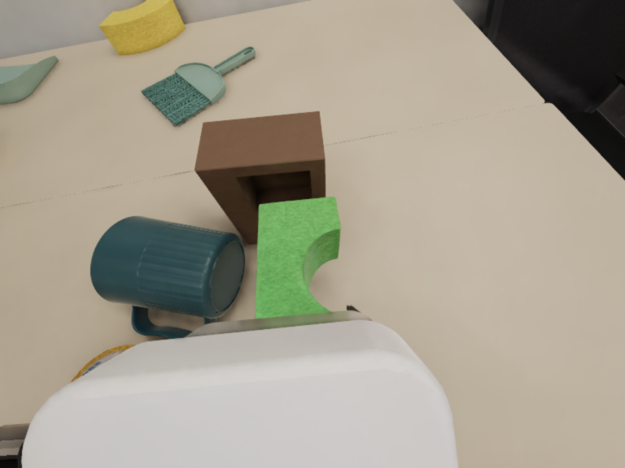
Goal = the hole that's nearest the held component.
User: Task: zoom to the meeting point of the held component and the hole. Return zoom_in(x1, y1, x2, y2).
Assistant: zoom_in(130, 100, 390, 360)
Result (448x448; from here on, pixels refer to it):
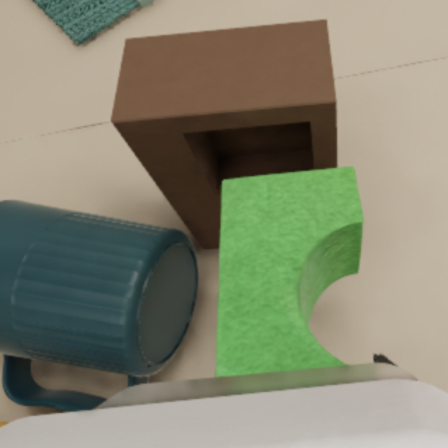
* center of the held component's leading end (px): (294, 205)
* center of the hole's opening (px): (256, 163)
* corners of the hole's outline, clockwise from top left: (182, 133), (310, 121), (316, 187), (214, 196)
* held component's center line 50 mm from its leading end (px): (301, 319)
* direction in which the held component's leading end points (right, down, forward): [-0.07, -0.88, 0.48]
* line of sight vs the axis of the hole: 54.3°
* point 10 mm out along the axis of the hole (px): (257, 181)
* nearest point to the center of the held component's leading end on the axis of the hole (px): (257, 211)
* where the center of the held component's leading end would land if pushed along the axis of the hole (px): (292, 157)
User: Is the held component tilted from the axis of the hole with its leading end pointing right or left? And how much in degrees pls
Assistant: left, 0.2°
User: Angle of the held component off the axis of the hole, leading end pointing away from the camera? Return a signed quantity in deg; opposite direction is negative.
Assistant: +1.9
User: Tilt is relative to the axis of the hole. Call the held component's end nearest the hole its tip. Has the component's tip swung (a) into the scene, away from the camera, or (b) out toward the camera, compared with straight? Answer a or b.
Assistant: a
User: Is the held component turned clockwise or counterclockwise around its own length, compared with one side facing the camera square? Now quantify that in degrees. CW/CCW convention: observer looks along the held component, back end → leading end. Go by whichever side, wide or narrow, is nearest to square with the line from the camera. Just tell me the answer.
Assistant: counterclockwise, 4.3°
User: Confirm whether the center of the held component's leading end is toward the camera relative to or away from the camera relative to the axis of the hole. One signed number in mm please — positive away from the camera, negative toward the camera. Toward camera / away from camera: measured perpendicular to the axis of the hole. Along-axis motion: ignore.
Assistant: -4
